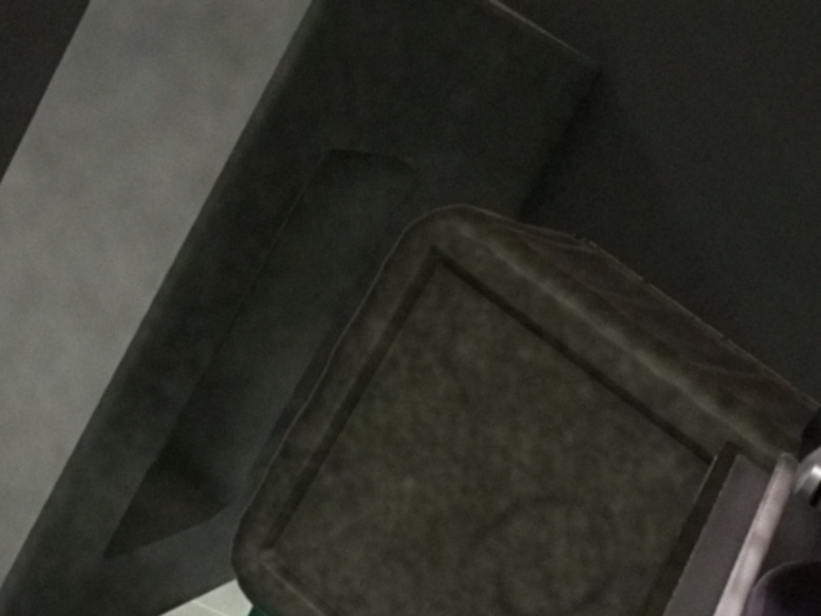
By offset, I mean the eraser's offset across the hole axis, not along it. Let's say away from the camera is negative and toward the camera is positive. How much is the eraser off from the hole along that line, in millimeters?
+10.2 mm

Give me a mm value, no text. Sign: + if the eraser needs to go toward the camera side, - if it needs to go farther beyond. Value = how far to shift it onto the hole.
-10.2

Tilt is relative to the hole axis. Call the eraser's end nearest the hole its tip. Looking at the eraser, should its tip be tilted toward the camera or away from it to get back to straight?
toward

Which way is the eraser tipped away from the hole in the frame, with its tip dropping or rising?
rising

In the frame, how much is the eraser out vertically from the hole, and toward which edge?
4.3 mm, toward the top edge

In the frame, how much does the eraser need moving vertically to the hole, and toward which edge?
4.3 mm, toward the bottom edge
